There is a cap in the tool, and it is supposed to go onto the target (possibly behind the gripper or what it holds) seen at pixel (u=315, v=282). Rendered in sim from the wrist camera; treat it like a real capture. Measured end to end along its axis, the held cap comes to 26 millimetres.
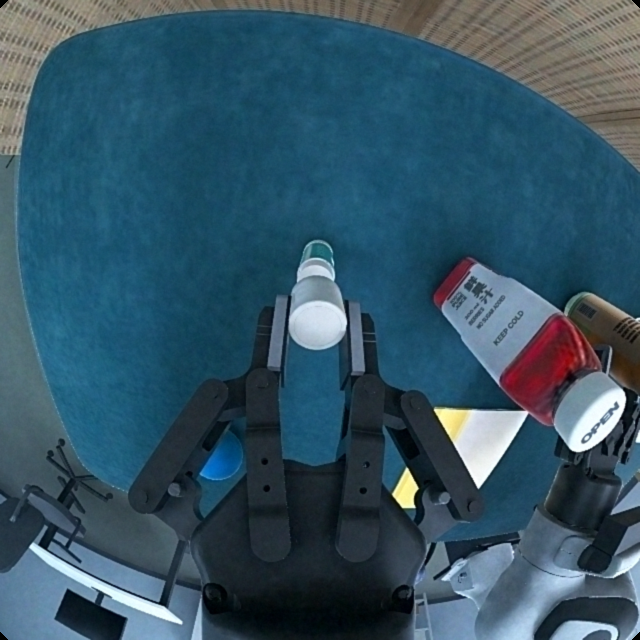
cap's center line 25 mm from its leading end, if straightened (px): [314, 318]
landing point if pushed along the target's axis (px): [317, 278]
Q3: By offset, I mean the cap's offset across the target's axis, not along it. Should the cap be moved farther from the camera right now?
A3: Yes
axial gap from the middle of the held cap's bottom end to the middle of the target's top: 34 mm
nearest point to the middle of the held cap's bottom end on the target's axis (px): [312, 303]
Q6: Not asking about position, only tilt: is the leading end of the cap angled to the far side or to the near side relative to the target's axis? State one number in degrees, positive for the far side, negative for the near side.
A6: -8
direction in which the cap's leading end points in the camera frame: [-0.04, -0.53, 0.84]
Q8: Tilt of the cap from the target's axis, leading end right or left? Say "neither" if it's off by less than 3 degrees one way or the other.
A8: left
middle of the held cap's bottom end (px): [315, 298]
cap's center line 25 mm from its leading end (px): [317, 325]
